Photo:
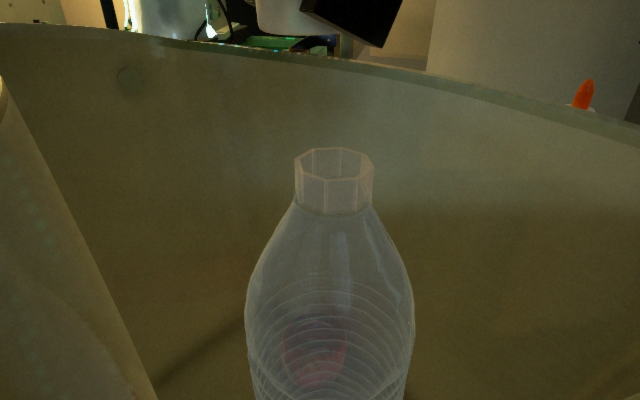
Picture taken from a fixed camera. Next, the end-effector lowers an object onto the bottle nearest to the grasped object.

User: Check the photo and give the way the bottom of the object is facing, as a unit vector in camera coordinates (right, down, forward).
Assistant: [0.03, 0.86, 0.51]
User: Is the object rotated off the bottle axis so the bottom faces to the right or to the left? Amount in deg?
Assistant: Right, 2.3°
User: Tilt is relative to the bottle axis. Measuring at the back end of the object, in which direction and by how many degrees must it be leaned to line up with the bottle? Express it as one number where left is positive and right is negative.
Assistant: -2.3°
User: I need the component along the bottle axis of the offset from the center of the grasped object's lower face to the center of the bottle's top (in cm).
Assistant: 3.40 cm
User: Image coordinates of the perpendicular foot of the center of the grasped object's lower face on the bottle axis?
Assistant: (338, 34)
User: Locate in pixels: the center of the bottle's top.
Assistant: (333, 162)
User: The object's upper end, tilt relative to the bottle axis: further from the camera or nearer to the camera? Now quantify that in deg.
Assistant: Further, 0.5°
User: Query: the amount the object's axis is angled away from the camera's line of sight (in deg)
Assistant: 83.0°
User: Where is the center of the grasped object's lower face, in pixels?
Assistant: (312, 28)
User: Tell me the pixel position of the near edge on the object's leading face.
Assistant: (310, 36)
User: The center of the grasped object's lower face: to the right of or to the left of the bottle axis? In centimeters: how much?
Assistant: Left, 0.64 cm
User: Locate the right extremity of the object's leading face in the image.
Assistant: (366, 26)
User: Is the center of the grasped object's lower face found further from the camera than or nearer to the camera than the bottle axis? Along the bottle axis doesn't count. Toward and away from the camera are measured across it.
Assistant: Further
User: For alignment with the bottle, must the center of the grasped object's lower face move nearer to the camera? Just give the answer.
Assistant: Yes
